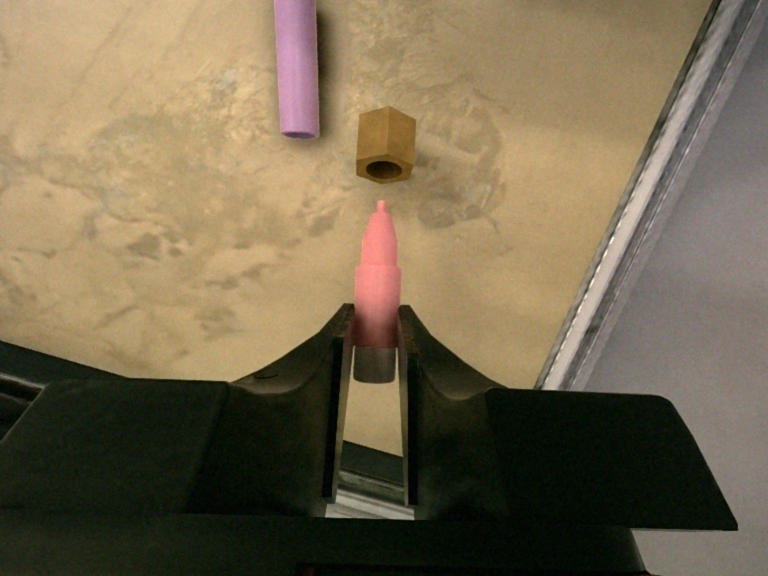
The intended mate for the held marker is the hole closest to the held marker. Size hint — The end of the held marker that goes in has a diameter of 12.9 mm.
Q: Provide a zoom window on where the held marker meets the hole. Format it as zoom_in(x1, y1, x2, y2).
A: zoom_in(290, 110, 480, 300)
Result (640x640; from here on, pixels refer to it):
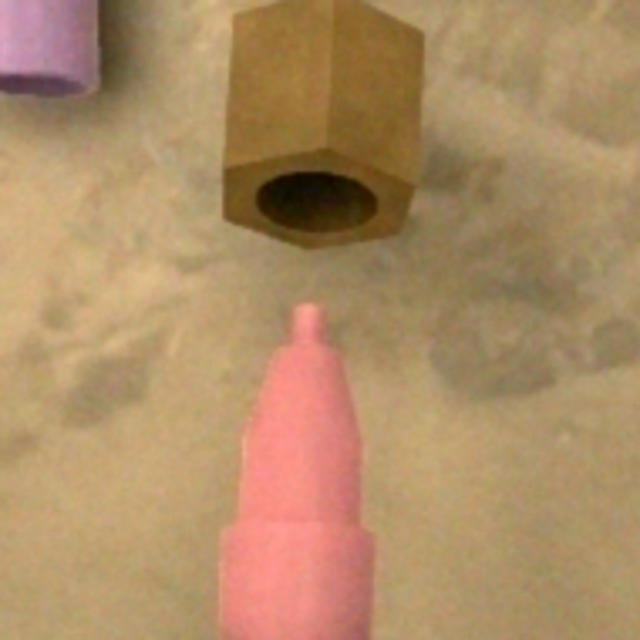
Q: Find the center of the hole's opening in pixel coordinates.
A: x=316, y=203
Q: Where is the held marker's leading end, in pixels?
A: x=310, y=303
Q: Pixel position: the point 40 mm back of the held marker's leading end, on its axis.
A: x=296, y=604
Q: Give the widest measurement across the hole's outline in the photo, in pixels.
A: 124 px
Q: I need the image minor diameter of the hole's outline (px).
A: 61 px
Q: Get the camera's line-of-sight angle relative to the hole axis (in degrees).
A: 62 degrees
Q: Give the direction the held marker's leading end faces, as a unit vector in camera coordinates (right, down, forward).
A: [0.04, -0.99, 0.11]
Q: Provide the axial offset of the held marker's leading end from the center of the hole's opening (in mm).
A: 17 mm
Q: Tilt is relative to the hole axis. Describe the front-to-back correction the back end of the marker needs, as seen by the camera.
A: Leaning toward the camera
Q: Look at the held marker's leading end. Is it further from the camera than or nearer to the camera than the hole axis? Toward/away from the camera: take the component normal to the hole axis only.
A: nearer
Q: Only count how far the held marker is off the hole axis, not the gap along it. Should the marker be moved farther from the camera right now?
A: Yes
